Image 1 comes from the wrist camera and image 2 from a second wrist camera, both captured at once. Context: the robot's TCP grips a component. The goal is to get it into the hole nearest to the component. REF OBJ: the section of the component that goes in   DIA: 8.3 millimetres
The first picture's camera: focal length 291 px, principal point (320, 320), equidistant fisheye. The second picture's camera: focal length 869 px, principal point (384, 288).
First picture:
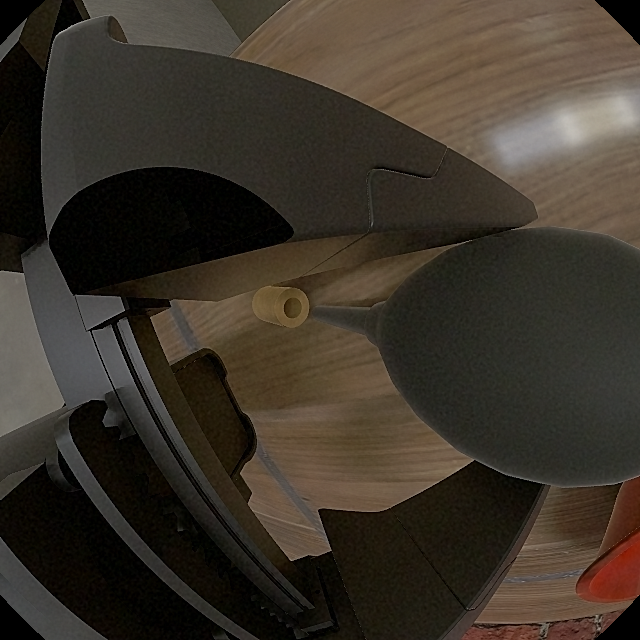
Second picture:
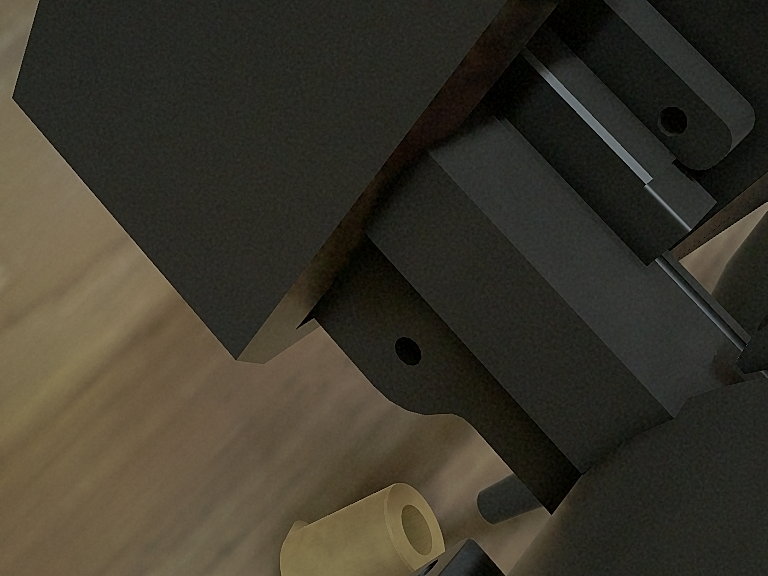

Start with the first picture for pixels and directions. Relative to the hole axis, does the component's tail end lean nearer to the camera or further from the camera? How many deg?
Nearer, 3°
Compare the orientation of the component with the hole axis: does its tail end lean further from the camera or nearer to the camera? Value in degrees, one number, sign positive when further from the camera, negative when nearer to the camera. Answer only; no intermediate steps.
-3
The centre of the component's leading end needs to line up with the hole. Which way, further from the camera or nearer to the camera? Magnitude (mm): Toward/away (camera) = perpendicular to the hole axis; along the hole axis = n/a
Nearer, 5 mm
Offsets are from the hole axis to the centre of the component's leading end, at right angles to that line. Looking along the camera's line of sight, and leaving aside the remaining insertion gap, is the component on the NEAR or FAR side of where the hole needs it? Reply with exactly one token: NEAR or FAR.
FAR
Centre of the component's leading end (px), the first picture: (317, 312)
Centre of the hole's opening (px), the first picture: (292, 307)
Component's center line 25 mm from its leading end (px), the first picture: (355, 318)
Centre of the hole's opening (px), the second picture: (417, 529)
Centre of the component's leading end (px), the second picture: (484, 509)
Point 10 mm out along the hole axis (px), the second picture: (462, 509)
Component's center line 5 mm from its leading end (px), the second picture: (507, 498)
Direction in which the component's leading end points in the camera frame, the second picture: [-0.76, 0.49, 0.43]
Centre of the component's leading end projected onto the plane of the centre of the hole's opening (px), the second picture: (432, 532)
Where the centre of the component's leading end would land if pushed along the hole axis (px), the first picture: (302, 310)
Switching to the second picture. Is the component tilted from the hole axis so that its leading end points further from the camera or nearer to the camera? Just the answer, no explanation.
Further
